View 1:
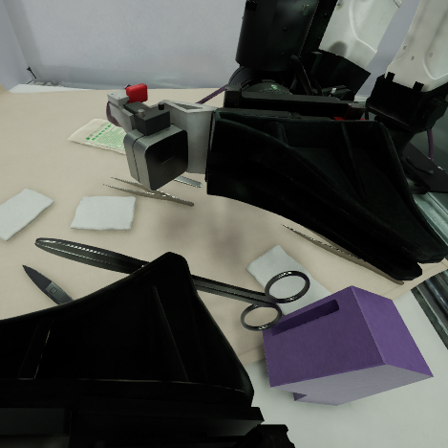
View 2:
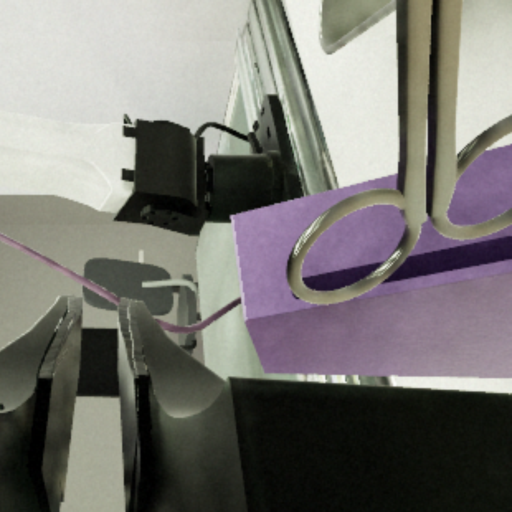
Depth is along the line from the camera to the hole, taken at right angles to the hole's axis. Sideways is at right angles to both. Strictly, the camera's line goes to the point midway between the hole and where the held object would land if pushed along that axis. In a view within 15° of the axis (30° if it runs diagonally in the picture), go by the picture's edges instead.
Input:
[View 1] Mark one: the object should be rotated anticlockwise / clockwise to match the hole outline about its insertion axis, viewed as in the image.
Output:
clockwise
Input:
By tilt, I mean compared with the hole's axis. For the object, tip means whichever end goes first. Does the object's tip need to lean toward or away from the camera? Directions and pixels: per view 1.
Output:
It needs to lean toward the camera.
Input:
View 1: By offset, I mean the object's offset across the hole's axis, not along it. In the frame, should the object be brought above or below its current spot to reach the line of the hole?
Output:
Below
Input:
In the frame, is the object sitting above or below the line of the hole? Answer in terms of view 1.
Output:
Above
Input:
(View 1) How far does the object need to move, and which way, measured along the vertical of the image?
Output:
5.4 mm toward the bottom
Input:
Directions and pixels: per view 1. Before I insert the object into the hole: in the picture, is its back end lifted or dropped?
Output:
Dropped
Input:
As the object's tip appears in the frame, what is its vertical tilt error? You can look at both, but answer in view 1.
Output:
Tip tilted up
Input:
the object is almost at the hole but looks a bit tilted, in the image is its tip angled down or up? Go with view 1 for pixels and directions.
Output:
its tip is angled up.
